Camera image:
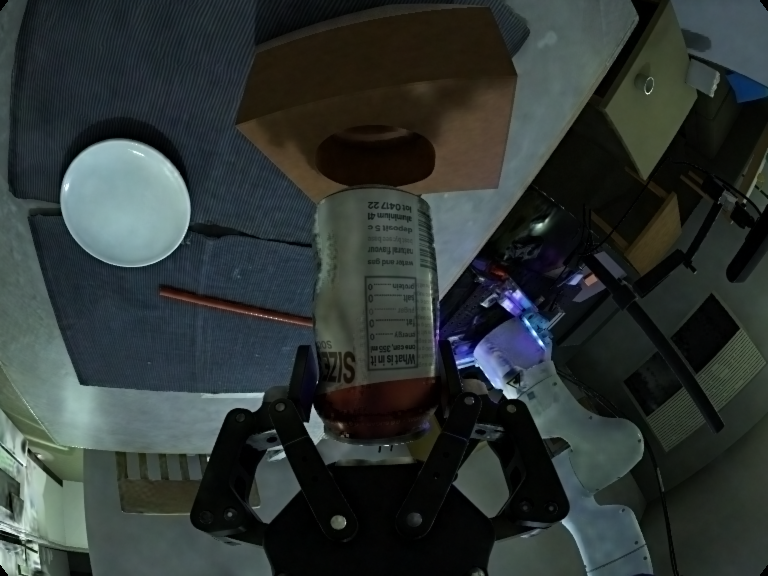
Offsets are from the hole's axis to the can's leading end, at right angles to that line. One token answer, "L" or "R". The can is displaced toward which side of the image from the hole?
L

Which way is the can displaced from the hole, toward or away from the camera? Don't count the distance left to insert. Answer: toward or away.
away
